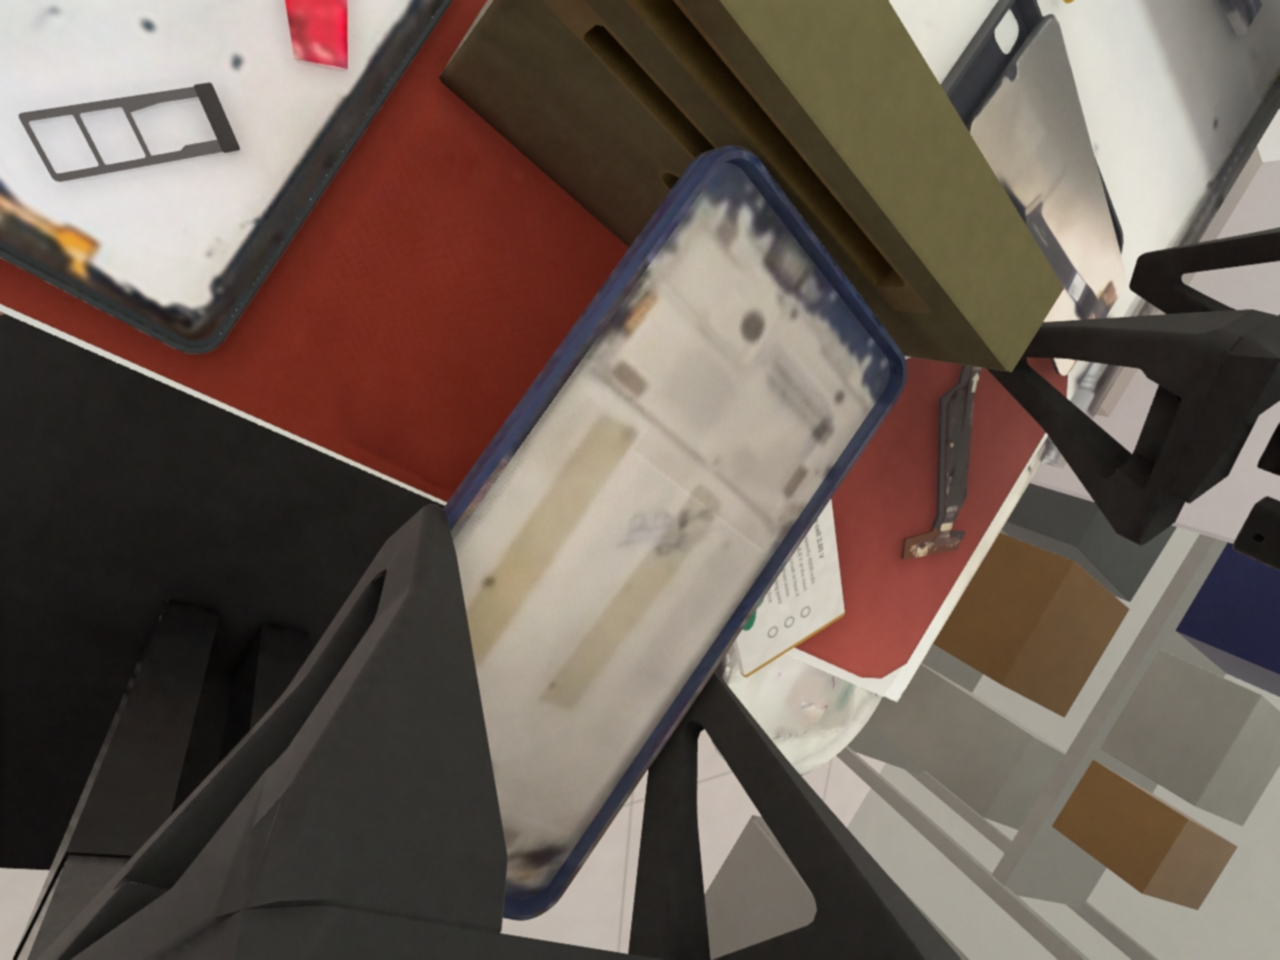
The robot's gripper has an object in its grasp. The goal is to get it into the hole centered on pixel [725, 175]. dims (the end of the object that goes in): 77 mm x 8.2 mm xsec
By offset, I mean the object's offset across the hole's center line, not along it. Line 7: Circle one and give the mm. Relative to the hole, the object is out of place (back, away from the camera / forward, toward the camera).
Back, away from the camera, 1 mm

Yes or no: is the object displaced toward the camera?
No

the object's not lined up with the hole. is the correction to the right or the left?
to the left

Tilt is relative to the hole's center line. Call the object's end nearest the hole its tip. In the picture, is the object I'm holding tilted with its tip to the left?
No

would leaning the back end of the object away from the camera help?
yes
